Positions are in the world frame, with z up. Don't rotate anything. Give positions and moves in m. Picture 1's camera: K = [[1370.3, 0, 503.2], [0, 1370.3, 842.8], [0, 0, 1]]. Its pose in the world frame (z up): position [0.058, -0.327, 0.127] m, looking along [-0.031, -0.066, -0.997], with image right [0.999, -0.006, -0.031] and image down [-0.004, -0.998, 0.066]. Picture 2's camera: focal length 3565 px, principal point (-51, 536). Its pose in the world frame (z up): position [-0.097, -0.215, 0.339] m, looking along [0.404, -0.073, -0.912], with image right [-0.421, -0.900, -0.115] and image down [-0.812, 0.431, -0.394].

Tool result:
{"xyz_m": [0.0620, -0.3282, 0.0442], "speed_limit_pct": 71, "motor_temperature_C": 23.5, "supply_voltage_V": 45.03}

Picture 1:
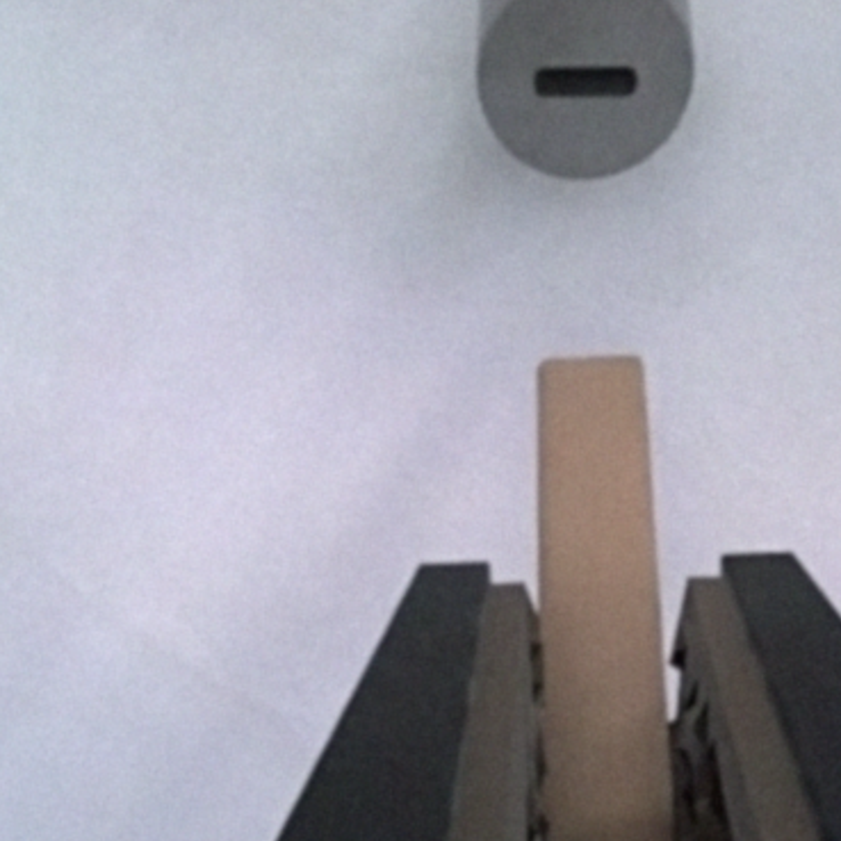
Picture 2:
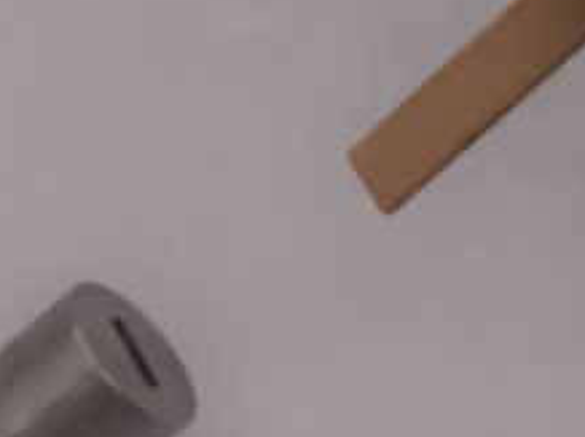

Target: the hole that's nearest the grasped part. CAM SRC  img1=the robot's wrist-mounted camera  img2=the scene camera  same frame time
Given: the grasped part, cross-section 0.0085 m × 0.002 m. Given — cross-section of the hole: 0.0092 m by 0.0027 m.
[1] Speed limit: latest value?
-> 71%
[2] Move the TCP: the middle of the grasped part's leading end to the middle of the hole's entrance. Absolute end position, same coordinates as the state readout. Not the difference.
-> [0.0620, -0.3009, 0.0320]
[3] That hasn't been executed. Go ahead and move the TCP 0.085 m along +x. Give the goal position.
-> [0.1470, -0.3282, 0.0442]
